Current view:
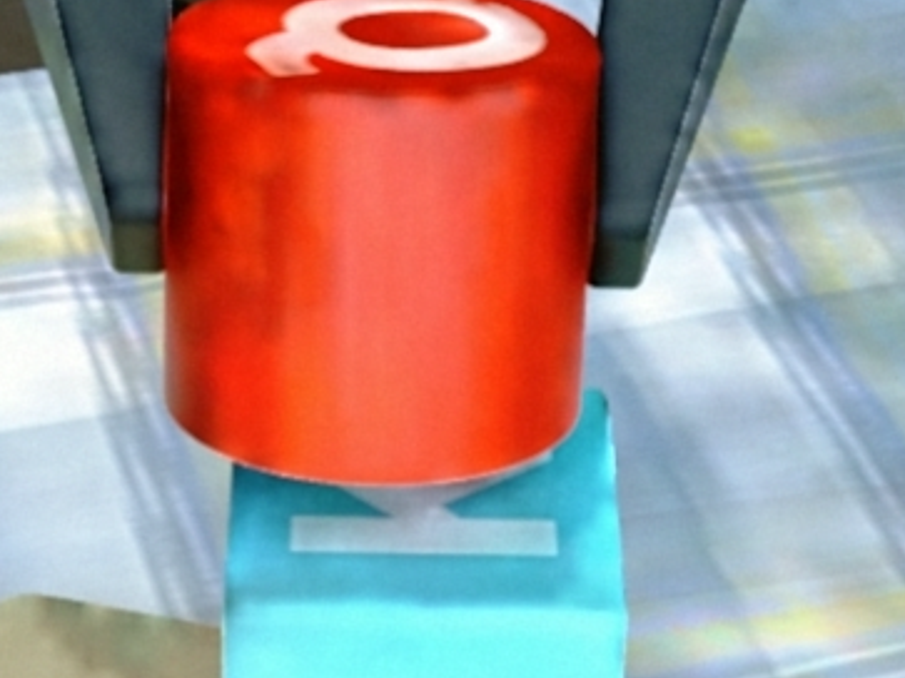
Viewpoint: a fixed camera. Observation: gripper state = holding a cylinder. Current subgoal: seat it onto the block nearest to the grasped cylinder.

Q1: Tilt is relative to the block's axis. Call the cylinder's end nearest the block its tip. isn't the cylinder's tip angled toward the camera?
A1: yes
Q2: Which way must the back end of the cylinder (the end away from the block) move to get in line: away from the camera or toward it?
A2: Toward it
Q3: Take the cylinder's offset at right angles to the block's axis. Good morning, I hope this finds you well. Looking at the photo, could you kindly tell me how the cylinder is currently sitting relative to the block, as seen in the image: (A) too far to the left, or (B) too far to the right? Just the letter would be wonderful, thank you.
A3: A
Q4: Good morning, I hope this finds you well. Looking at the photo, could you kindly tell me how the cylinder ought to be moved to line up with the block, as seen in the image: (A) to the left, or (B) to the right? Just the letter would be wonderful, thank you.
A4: B
